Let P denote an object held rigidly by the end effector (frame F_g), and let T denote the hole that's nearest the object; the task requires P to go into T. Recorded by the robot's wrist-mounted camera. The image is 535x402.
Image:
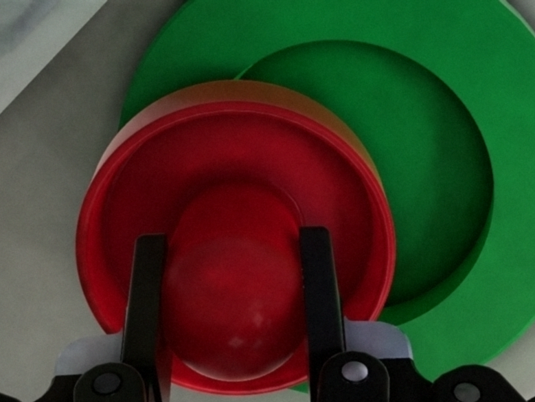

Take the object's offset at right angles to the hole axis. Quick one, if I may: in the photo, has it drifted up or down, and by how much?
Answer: Down, 6.8 mm
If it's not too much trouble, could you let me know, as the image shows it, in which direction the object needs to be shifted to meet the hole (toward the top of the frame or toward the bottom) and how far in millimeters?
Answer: Toward the top of the frame, 6.8 mm
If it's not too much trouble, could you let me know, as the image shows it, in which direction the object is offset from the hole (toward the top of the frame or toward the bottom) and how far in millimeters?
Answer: Toward the bottom of the frame, 6.8 mm
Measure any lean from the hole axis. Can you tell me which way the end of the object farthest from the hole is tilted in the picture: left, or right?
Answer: Right
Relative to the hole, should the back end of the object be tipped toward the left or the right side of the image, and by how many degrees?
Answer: Toward the left side, 15 degrees
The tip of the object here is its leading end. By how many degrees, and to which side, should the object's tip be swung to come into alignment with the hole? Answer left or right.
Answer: 15 degrees, right
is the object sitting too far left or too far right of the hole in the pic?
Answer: too far left
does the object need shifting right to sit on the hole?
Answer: yes
